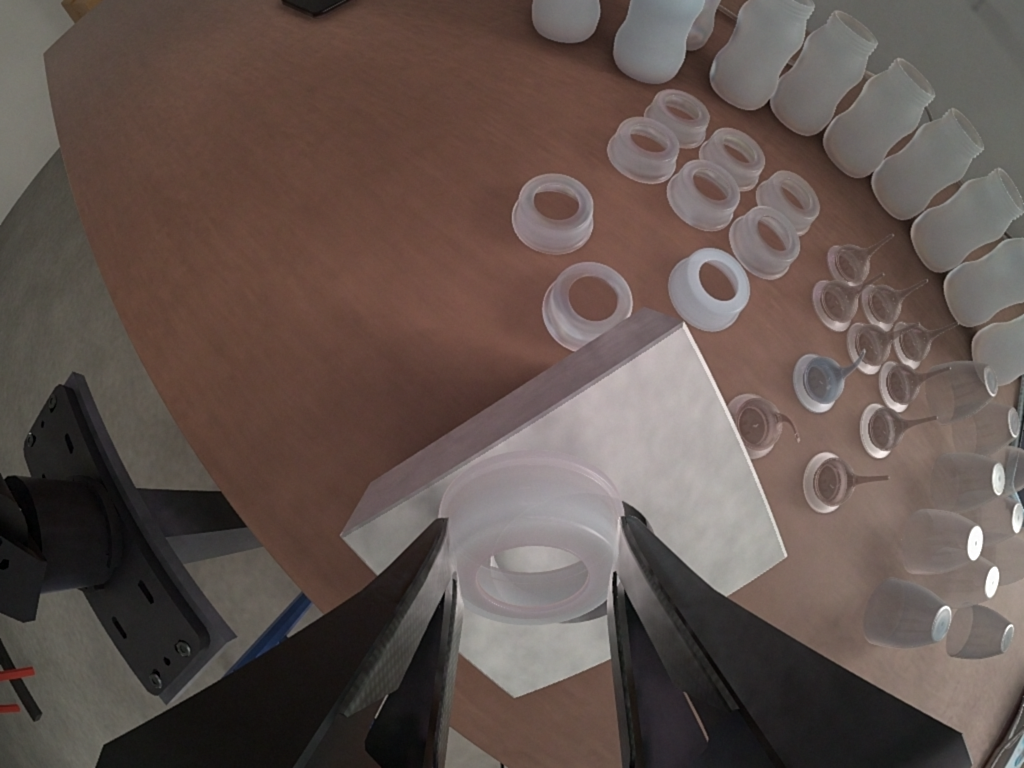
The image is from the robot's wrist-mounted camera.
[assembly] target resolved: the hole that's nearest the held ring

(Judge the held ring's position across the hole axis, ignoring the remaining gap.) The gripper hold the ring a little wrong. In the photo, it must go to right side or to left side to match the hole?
Right side
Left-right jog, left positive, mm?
-9.5 mm
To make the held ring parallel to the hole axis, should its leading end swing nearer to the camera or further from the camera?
Further
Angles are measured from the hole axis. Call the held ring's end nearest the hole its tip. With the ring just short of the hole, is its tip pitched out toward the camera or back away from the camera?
Out toward the camera
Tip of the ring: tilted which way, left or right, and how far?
3° to the right
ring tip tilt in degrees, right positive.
3
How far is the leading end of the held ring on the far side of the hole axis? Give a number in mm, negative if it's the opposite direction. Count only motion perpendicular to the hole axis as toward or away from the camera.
-20.7
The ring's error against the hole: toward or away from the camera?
Toward
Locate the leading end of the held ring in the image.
(531, 521)
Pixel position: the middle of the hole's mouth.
(575, 565)
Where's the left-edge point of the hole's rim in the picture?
(491, 577)
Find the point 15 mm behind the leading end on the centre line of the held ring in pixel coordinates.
(532, 570)
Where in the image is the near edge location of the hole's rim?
(566, 494)
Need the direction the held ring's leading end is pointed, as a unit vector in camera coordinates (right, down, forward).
[0.01, -0.48, 0.88]
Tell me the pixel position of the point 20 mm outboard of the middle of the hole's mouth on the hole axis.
(585, 615)
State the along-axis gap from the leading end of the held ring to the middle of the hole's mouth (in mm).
5.8 mm
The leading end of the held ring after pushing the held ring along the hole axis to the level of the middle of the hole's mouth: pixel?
(530, 509)
